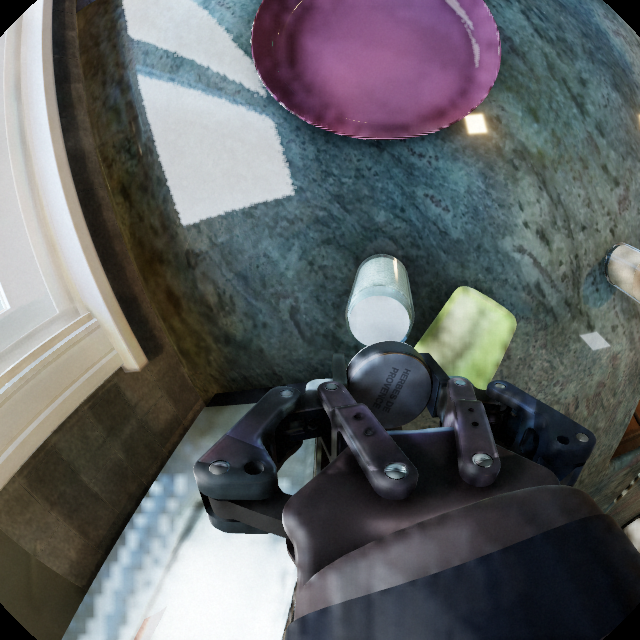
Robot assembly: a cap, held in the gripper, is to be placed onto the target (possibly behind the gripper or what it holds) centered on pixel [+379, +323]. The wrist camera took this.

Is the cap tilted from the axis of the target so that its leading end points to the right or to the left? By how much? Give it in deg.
left, 10°
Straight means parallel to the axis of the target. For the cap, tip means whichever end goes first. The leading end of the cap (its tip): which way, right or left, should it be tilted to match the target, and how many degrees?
Right, 10°
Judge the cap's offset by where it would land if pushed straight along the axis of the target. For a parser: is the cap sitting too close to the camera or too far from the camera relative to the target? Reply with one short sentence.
It is too far from the camera.
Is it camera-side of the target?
No.
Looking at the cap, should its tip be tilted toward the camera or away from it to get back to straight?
toward
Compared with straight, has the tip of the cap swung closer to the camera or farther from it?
farther
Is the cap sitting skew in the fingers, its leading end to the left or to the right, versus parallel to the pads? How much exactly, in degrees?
right, 1°
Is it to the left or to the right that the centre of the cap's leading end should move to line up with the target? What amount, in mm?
left, 5.3 mm
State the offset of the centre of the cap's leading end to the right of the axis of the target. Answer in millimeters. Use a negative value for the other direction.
5.3
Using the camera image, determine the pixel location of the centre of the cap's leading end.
(385, 379)
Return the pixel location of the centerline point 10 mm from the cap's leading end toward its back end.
(389, 388)
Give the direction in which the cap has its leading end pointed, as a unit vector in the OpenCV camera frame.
[0.05, -0.27, 0.96]
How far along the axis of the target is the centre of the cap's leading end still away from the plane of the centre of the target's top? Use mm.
33.8 mm
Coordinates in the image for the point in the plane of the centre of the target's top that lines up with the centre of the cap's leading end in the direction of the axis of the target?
(387, 346)
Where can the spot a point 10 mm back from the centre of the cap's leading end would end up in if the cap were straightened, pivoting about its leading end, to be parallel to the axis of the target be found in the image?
(385, 392)
